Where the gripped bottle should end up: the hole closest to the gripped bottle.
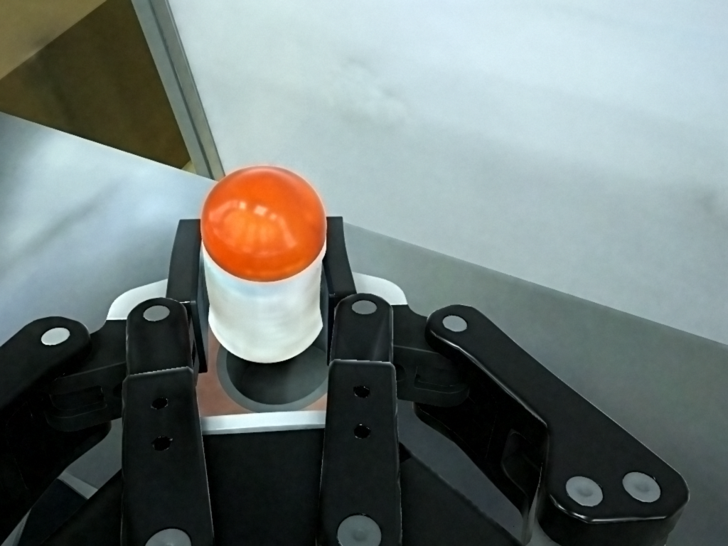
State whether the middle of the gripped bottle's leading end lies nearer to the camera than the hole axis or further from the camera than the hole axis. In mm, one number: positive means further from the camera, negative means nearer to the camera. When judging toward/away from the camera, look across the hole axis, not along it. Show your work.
Bottom at (267, 310), hole at (280, 354)
Gap along the axis ≈ 23.2 mm
Pushed straight in, it lands at (279, 349)
Its miss has a component of 4.9 px further from the camera
Scale that way ≈ 2.62 px/mm
Offset = 4.9 / 2.62 = 1.9 mm
=> 1.9
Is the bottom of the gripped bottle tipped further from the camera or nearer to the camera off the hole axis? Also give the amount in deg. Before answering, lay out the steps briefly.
If it were straight, the gripped bottle would be seen about 35° from end-on
It's seen about 25° from end-on
Its top leans 35 - 25 = 10° nearer to the camera, so its bottom points further from the camera
=> Further, 10°
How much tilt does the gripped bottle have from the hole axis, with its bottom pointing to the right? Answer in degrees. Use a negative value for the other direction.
-6
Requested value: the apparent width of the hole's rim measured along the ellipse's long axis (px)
110 px
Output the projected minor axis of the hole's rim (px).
93 px
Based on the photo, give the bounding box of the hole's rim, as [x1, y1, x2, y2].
[226, 309, 334, 404]
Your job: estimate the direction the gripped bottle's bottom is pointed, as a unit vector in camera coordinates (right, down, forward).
[-0.11, 0.48, 0.87]
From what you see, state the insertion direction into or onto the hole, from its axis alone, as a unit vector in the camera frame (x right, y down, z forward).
[0.05, 0.60, 0.80]
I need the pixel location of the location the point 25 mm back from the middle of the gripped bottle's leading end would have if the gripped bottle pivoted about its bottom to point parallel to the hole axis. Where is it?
(251, 258)
